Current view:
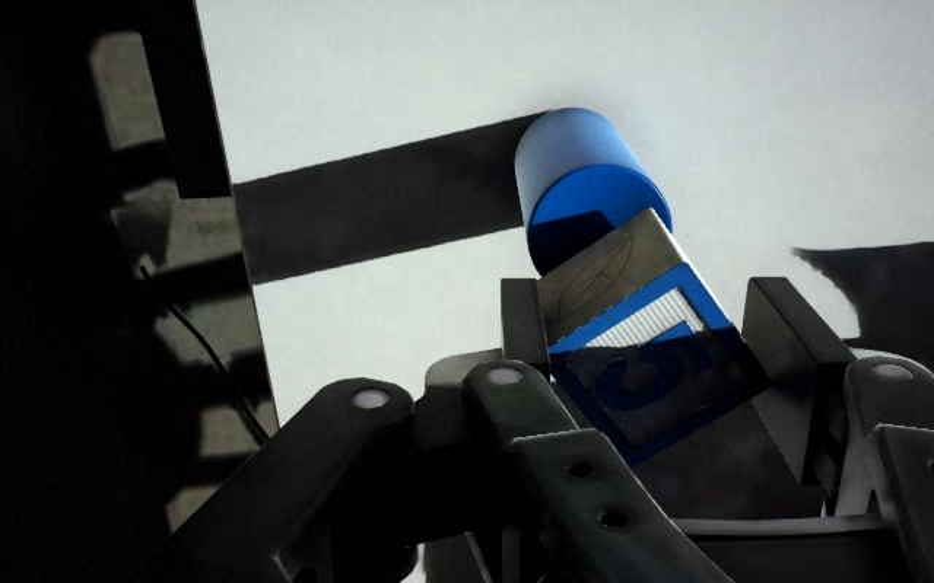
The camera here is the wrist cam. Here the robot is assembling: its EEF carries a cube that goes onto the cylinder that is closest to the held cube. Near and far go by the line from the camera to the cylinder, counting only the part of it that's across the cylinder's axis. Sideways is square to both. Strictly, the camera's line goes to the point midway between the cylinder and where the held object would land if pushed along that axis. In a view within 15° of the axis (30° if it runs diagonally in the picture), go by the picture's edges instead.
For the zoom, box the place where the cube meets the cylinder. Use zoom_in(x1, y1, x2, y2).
zoom_in(400, 60, 810, 470)
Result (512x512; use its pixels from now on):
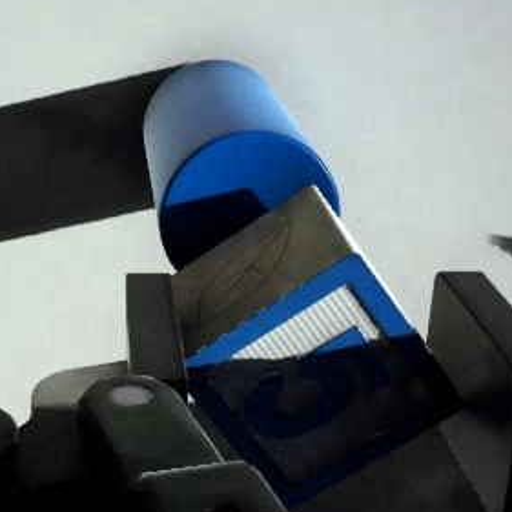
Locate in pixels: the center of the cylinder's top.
[249, 220]
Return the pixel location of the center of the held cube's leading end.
[283, 302]
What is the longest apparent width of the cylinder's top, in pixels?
185
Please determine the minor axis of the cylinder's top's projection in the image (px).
169
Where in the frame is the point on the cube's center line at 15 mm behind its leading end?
[299, 343]
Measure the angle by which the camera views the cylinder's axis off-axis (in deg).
20
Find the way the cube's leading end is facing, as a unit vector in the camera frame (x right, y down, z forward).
[0.00, -0.39, 0.92]
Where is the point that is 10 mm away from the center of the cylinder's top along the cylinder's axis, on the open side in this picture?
[257, 241]
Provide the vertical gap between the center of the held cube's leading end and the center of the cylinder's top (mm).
5.3
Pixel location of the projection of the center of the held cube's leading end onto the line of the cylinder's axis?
[253, 231]
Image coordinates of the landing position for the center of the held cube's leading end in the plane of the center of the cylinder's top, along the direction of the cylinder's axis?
[278, 289]
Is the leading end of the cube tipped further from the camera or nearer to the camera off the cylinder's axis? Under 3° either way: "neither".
neither
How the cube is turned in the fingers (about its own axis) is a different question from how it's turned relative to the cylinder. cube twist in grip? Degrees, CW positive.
-36°
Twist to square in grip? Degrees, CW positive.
+36°
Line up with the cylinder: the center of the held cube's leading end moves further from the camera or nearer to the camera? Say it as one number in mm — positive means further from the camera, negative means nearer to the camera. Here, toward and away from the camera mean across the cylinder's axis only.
-13.3
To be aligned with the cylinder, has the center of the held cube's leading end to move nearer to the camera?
yes
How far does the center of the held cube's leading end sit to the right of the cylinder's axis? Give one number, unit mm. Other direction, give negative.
0.4
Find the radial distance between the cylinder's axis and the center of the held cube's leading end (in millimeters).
13.3
